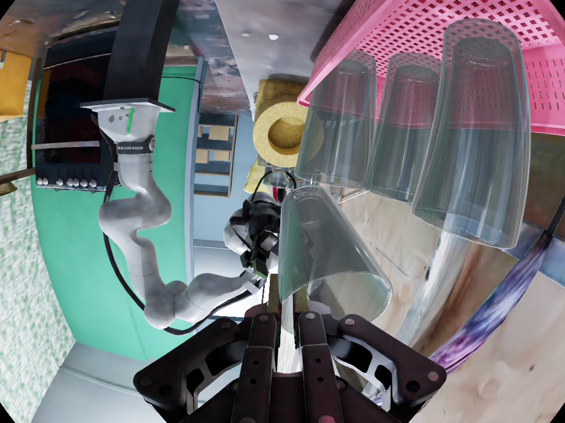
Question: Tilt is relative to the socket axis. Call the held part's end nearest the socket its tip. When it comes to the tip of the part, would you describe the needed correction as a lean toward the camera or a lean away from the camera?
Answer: Toward

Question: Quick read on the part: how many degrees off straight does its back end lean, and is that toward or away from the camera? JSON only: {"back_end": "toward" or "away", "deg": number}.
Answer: {"back_end": "toward", "deg": 6.8}

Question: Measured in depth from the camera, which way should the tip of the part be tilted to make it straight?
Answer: Toward the camera

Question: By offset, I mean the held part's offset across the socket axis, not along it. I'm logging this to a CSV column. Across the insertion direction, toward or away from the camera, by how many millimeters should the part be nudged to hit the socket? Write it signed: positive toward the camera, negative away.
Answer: 29.9

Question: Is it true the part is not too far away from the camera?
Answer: No

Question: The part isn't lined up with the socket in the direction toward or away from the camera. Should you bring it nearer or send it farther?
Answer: Nearer
